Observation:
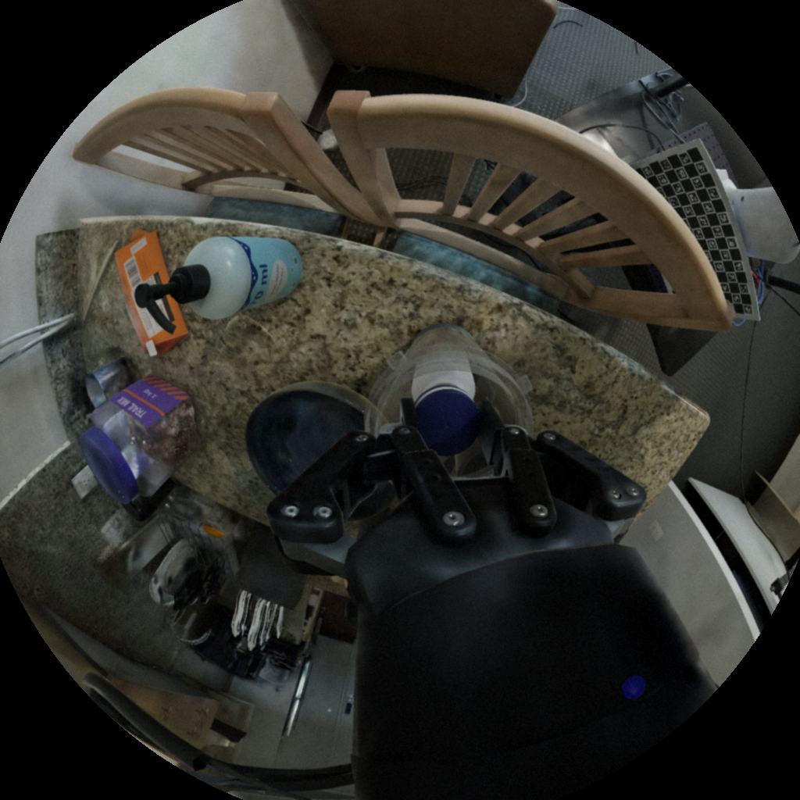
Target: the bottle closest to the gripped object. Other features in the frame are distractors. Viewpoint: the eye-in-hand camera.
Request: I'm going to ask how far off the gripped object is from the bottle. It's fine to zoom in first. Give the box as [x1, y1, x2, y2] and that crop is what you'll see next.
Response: [370, 330, 510, 470]
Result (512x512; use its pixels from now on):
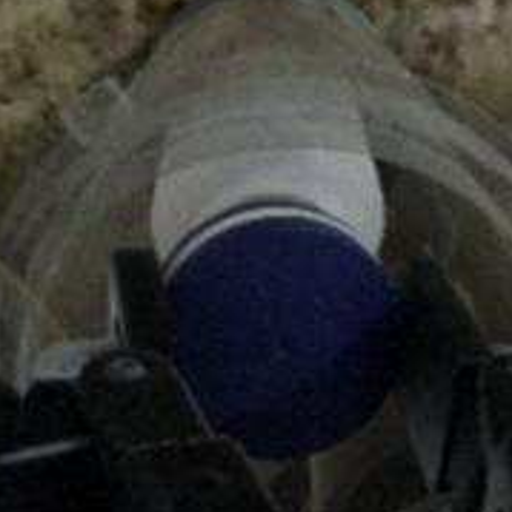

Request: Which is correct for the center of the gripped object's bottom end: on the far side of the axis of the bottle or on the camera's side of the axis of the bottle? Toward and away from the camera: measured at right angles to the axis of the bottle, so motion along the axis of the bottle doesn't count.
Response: Camera's side

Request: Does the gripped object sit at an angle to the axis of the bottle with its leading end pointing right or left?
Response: Left

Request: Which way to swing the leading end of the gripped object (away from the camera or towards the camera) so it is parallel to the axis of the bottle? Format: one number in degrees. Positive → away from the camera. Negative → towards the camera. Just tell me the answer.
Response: -9

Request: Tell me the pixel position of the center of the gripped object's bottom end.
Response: [269, 318]

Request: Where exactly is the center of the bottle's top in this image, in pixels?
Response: [270, 265]

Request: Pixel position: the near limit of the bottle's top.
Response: [267, 191]

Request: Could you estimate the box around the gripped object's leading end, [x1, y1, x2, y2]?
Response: [147, 200, 388, 428]

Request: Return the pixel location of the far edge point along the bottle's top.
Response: [273, 335]

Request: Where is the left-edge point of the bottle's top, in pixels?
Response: [189, 269]

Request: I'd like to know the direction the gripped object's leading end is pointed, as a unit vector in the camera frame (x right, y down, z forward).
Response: [-0.01, -0.29, 0.96]

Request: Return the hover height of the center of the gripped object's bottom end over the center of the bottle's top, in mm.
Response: 36.1 mm

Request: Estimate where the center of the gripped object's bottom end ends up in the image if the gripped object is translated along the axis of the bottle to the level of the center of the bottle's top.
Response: [266, 225]
